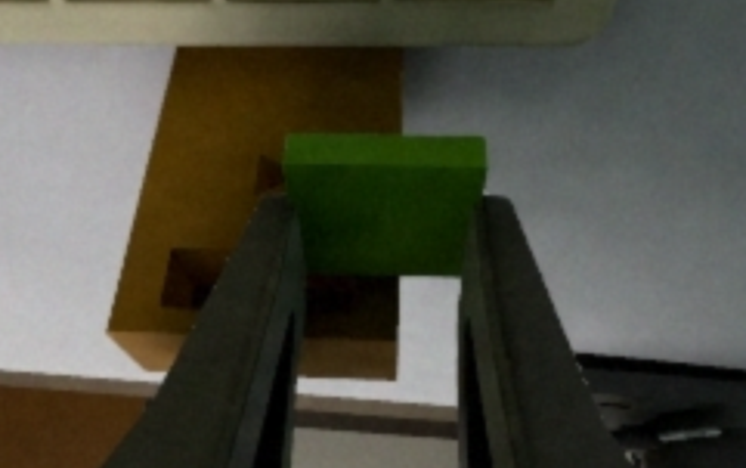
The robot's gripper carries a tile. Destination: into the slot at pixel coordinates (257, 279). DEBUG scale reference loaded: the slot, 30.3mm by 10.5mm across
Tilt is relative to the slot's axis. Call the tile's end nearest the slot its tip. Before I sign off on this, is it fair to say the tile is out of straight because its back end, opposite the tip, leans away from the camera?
Yes

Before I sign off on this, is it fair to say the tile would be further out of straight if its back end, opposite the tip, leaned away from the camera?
Yes

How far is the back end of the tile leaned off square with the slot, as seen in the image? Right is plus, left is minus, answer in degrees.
3°

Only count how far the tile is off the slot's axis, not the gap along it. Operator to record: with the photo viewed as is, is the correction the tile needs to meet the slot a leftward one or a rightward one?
Leftward

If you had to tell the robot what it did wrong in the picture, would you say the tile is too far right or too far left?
I'd say it's too far right.

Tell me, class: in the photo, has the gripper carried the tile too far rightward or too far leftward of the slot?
It has carried it too far rightward.
